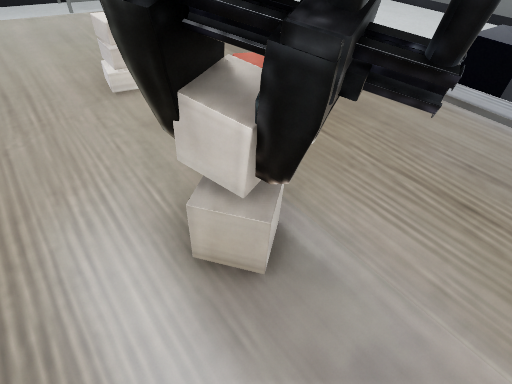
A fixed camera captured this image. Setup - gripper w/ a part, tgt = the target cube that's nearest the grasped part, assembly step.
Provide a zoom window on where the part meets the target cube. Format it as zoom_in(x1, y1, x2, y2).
zoom_in(60, 40, 320, 300)
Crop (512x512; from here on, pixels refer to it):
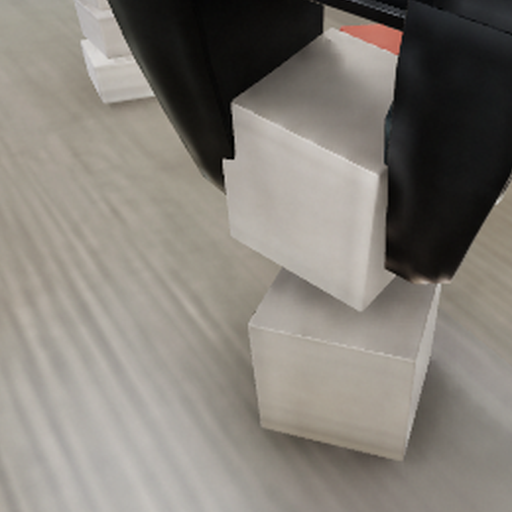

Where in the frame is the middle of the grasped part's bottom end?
(341, 230)

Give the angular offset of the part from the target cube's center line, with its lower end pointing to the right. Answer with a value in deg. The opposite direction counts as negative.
-3

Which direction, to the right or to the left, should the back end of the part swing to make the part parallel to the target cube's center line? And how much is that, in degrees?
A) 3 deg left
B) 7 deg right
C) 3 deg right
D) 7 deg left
A

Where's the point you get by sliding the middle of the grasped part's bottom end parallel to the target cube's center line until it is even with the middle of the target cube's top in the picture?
(341, 251)

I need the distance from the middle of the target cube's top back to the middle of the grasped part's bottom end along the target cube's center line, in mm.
4.9 mm

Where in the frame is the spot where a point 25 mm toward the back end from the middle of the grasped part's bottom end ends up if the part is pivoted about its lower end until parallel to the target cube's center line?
(343, 100)

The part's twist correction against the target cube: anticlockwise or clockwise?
The twist correction is anticlockwise.

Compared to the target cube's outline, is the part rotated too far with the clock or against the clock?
with

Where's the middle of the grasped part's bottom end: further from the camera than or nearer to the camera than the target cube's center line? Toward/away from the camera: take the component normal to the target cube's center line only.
Further

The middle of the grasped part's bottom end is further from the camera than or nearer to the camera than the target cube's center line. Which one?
Further

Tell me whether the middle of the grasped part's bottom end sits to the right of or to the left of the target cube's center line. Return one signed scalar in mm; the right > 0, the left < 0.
-2.4

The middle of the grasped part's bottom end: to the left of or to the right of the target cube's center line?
Left

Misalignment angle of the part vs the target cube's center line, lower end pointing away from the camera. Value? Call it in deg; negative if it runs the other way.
7

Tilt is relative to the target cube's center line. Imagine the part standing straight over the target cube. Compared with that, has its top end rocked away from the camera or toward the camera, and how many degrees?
Toward the camera, 7 degrees.

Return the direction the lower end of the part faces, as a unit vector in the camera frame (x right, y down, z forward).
[-0.11, 0.65, 0.75]

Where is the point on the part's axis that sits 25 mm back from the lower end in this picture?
(350, 111)

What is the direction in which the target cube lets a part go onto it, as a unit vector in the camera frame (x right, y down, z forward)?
[-0.06, 0.74, 0.67]

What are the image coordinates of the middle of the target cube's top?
(354, 286)

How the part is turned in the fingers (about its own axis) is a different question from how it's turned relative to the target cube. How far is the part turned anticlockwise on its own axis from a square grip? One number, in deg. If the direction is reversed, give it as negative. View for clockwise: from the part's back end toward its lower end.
-7

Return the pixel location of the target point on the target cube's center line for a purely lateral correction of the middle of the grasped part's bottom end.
(354, 265)
